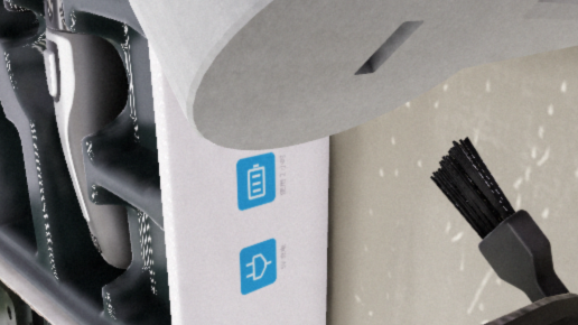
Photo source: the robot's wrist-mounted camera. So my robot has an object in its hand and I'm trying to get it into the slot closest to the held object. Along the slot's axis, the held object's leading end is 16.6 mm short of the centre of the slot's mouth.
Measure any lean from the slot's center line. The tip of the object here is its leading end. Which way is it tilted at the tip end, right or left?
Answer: left
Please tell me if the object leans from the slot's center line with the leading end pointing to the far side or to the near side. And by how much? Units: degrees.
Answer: 0°
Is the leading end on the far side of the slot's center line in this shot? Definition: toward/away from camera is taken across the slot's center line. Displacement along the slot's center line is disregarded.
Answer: Yes
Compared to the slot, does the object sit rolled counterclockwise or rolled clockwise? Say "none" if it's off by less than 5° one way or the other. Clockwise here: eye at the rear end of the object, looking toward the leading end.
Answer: Counterclockwise
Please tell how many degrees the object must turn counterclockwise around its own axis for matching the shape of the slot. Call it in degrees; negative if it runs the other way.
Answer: -23
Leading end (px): [444, 154]
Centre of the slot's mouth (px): [388, 48]
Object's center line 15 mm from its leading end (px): [507, 239]
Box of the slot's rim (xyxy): [352, 20, 425, 75]
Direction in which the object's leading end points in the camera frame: [-0.58, -0.80, 0.12]
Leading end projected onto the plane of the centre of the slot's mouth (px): [390, 54]
